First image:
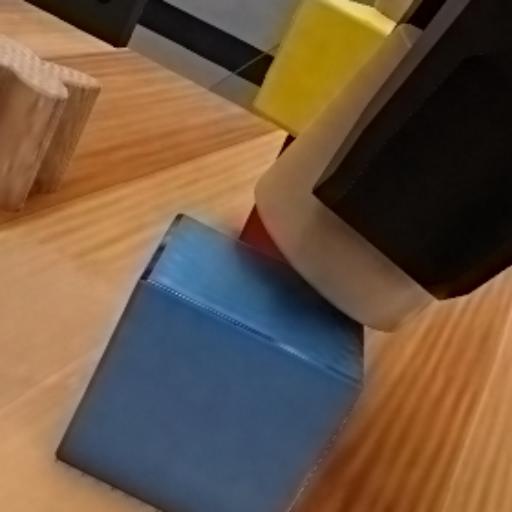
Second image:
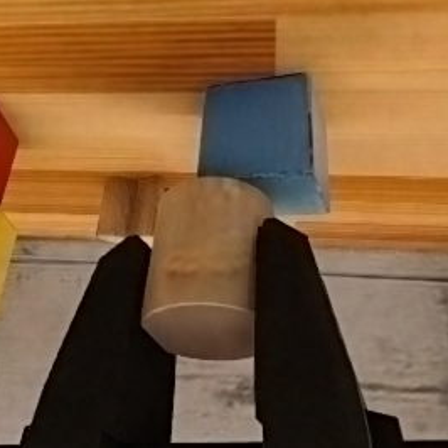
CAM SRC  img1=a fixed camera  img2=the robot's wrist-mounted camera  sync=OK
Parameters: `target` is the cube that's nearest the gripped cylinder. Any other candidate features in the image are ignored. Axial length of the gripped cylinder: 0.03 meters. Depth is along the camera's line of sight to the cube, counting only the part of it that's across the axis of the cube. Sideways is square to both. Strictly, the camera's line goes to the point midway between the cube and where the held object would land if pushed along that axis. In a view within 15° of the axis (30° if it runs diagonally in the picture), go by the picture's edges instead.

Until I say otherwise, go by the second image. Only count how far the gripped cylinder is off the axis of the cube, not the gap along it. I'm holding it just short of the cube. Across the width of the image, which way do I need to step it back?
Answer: To the right.
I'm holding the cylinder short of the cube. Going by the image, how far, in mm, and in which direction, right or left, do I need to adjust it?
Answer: 13.0 mm, right
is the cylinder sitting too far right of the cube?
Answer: no
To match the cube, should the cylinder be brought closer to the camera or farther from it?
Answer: Farther
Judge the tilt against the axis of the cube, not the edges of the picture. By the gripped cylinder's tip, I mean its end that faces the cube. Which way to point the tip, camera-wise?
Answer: Toward the camera.
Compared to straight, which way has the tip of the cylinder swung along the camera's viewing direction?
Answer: Away from the camera
